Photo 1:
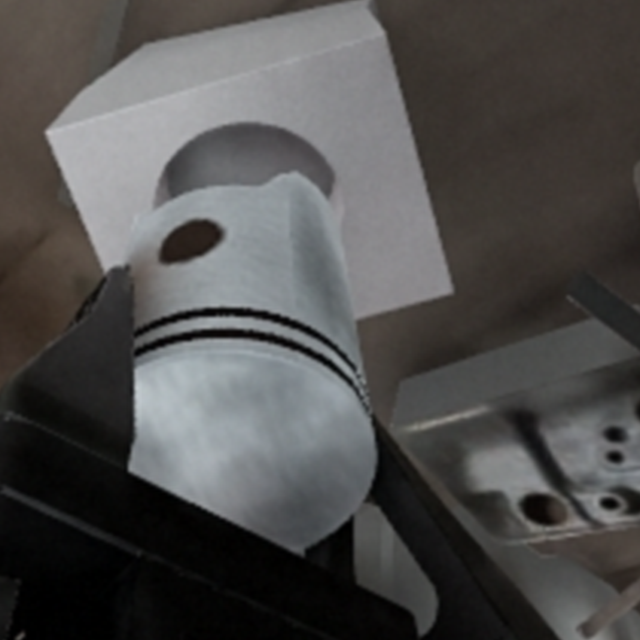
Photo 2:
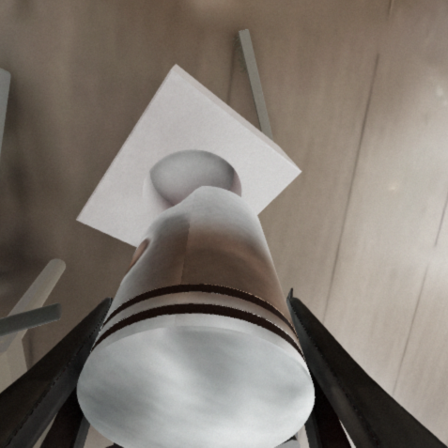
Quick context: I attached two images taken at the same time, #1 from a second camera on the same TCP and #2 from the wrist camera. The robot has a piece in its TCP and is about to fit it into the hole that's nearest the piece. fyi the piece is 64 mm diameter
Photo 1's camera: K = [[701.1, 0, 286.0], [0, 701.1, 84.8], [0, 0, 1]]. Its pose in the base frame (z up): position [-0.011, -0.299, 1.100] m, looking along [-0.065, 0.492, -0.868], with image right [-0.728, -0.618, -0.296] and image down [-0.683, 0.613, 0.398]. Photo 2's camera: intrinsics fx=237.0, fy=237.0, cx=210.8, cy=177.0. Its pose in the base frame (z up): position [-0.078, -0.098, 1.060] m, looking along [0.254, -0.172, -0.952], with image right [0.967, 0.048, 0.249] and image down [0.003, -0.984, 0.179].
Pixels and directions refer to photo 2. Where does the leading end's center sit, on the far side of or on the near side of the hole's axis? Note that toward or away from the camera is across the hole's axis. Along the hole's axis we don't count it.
Far side

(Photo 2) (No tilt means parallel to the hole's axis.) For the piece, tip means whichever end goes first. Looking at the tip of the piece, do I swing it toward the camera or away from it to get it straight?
Toward

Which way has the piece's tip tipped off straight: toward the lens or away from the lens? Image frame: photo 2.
Away from the lens, by 6°.

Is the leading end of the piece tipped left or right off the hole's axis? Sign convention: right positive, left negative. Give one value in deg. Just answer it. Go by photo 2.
5

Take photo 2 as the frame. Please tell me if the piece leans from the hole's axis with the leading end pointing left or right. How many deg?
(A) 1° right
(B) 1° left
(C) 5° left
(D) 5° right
D
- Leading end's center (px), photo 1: (236, 246)
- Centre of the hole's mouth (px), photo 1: (248, 211)
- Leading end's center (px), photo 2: (204, 237)
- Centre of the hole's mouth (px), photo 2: (193, 195)
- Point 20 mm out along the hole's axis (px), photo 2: (193, 213)
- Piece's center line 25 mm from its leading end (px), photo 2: (202, 270)
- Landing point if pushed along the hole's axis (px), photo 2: (201, 200)
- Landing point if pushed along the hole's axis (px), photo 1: (241, 194)
